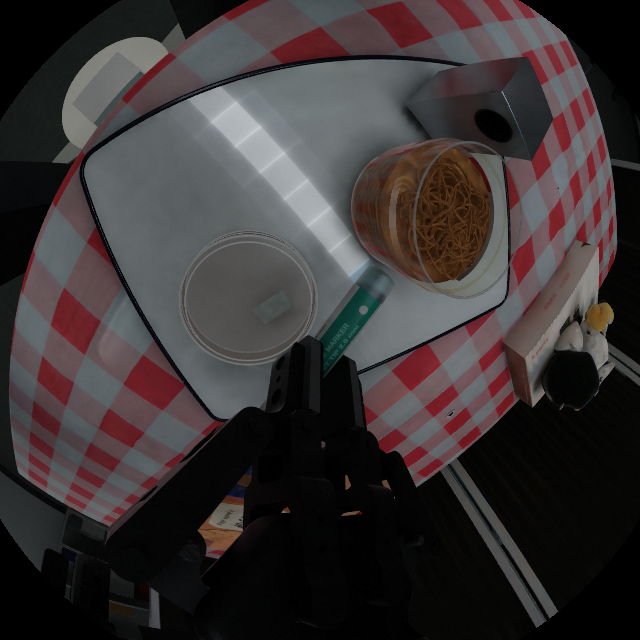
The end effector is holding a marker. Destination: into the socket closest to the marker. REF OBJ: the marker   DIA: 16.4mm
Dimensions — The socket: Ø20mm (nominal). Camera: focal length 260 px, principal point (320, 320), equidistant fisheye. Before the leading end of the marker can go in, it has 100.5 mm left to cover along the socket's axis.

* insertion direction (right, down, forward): [0.59, -0.77, -0.23]
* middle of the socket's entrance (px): (493, 126)
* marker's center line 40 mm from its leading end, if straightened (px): (331, 339)
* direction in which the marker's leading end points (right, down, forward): [0.60, -0.79, -0.15]
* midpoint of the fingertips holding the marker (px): (319, 368)
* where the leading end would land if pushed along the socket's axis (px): (486, 134)
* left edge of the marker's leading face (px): (370, 263)
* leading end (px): (383, 273)
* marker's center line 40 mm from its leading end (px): (331, 341)
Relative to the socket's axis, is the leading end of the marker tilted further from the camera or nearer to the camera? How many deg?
further, 4 deg
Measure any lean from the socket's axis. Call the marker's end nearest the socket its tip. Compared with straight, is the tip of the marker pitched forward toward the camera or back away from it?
The tip is pitched back away from the camera.
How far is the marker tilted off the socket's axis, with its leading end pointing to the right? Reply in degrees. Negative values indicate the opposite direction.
-1
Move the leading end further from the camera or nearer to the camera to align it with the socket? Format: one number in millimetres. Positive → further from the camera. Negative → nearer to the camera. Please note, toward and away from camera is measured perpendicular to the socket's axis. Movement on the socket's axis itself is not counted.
-9.8
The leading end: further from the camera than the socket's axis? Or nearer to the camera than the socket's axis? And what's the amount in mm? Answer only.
further, 9.8 mm
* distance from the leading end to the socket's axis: 9.8 mm
